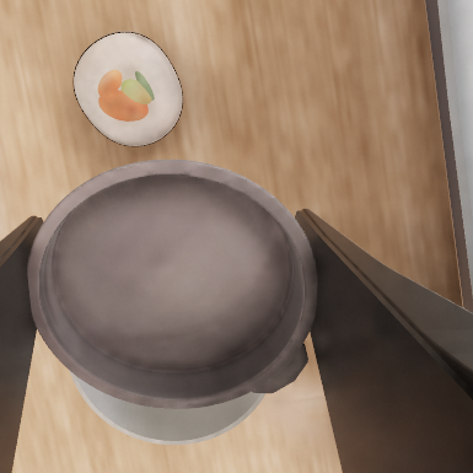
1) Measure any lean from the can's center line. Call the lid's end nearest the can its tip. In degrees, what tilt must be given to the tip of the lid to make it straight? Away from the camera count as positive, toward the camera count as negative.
+15.4°
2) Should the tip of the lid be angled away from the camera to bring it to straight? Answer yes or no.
yes
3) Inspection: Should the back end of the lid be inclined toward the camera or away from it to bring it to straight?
The back end should be inclined 15.4° toward the camera.
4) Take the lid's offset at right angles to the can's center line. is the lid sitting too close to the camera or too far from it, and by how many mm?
too close to the camera, 28.9 mm
